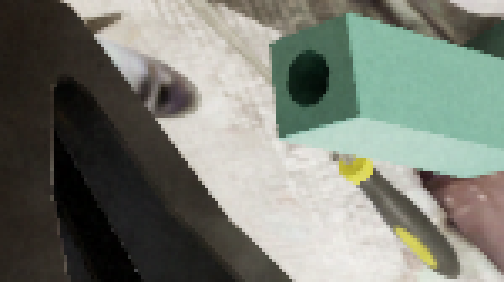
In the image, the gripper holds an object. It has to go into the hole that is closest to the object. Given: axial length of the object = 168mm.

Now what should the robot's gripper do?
Swing the object's back end 4° down in the image and 5° away from the camera, pivoting on its leading end. Move the object 8 mm up in the image and 12 mm away from the camera. Then slide it straight in.
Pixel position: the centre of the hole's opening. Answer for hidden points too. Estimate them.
(307, 78)
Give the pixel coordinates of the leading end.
(193, 101)
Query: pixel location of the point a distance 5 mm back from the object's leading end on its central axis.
(170, 94)
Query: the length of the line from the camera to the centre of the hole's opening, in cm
18.5 cm
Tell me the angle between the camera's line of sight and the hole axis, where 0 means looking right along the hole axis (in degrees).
45°
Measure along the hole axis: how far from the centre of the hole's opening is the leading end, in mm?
35 mm
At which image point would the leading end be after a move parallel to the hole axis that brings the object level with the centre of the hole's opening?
(350, 135)
